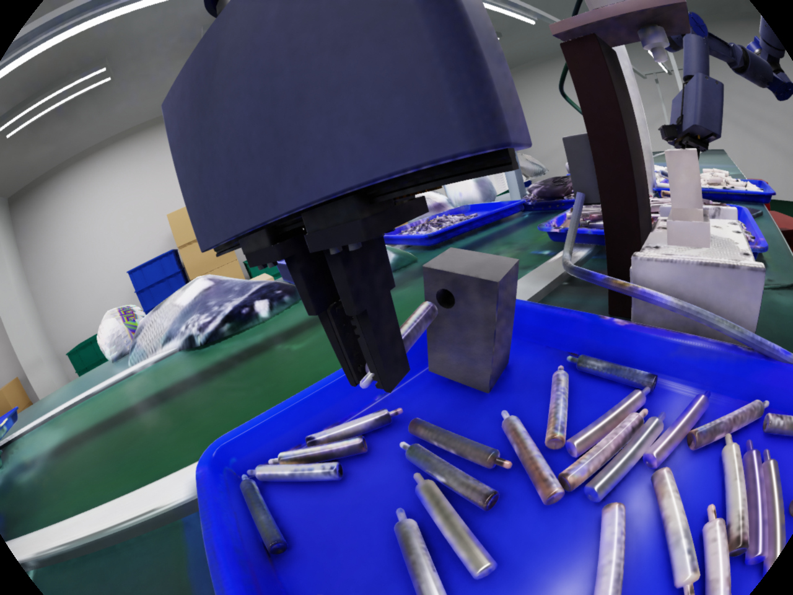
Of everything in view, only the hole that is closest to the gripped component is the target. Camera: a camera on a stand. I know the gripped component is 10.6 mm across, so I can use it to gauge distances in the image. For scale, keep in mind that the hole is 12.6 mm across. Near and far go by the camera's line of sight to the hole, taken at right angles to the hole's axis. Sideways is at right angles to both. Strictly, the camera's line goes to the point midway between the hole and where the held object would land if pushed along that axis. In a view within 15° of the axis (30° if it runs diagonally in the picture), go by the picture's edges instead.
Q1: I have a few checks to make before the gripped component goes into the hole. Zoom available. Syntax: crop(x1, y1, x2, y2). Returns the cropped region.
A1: crop(360, 260, 480, 380)
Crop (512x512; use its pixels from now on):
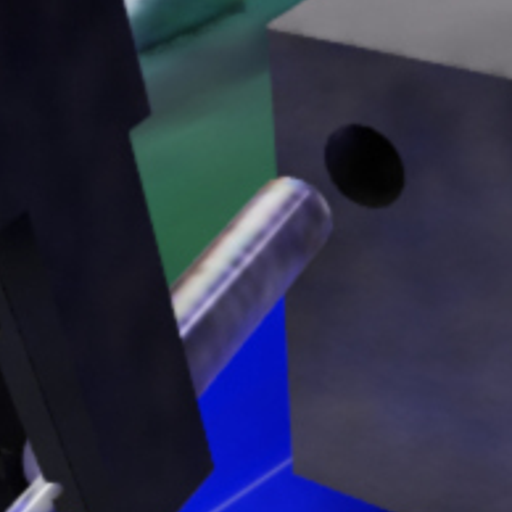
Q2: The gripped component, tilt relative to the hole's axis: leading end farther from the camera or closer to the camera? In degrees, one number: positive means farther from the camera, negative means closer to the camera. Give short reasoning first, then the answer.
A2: Leading end at (296, 211)
50 mm back along its center line: (92, 447)
If it were straight, that would be at (41, 423)
The difference has a component of 19.9 px closer to the camera
At about 5.06 px/mm, that's 19.9 / 5.06 = 3.9 mm
Its tail end leans asin(3.9 / 50) = 4° that way, so its leading end points farther from the camera
Answer: 4
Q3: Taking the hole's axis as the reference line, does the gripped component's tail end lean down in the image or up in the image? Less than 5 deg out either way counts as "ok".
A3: down
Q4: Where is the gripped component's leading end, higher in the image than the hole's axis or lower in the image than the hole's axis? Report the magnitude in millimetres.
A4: 1.3 mm higher
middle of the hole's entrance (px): (364, 166)
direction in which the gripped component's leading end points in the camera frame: [0.50, -0.46, 0.73]
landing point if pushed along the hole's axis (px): (351, 164)
